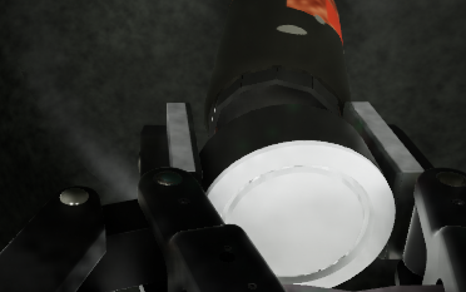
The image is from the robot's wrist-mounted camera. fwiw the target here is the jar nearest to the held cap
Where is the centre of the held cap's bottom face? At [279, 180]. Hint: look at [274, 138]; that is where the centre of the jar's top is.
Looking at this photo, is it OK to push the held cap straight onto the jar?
No. Tilt the held cap's tail end 12° to the left, pivoting on its leading end. Shift the held cap 1.5 mm to the left and 3.4 mm away from the viewer. Then slide it straight on.
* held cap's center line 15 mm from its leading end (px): [293, 222]
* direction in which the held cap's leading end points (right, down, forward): [0.03, -0.51, 0.86]
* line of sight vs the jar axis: 33°
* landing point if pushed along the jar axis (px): [281, 128]
